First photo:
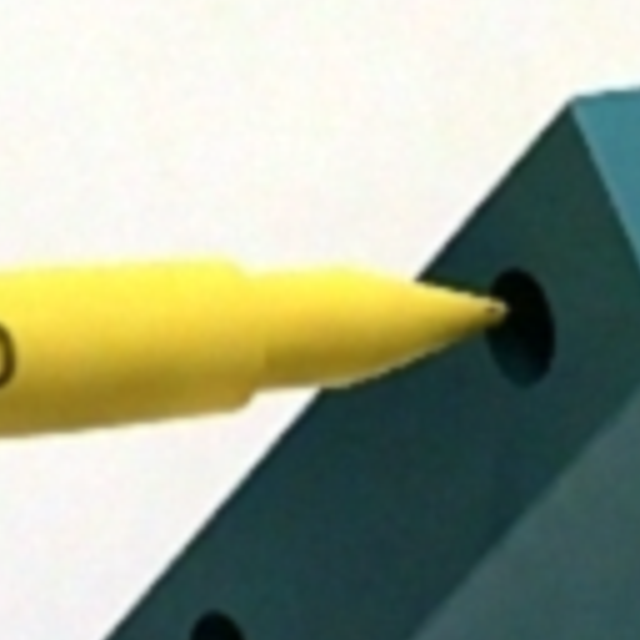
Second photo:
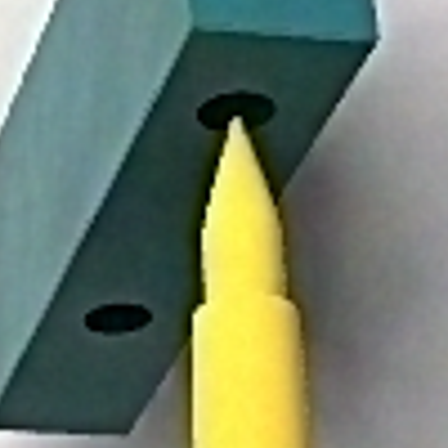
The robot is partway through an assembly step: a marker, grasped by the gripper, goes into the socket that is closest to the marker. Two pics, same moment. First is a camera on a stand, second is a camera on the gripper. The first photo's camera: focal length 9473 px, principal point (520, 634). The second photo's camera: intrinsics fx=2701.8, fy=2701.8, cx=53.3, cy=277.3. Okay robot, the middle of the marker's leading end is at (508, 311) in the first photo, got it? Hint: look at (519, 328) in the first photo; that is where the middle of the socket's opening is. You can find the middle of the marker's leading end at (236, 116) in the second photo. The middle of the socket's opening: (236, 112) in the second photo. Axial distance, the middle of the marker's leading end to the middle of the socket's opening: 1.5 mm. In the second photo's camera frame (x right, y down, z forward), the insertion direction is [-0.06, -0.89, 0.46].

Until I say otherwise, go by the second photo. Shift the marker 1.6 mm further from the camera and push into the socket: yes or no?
No. Swing the marker's rear end 3° to the right, pivoting on its leading end. Then make that move, and guide it straight in.
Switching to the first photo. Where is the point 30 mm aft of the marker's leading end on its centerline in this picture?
(117, 345)
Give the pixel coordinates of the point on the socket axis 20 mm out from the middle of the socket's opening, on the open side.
(268, 364)
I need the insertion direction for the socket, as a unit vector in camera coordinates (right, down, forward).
[0.81, -0.14, 0.57]
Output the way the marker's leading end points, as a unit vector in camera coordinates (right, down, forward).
[0.83, -0.09, 0.55]
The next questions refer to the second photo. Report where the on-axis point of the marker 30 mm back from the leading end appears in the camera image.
(250, 393)
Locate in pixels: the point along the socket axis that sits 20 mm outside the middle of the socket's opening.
(255, 292)
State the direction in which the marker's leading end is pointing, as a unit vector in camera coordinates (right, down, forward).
[-0.01, -0.88, 0.47]
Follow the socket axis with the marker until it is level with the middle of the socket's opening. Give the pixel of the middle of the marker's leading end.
(235, 103)
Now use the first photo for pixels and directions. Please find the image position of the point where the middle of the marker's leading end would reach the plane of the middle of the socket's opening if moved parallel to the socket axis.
(526, 308)
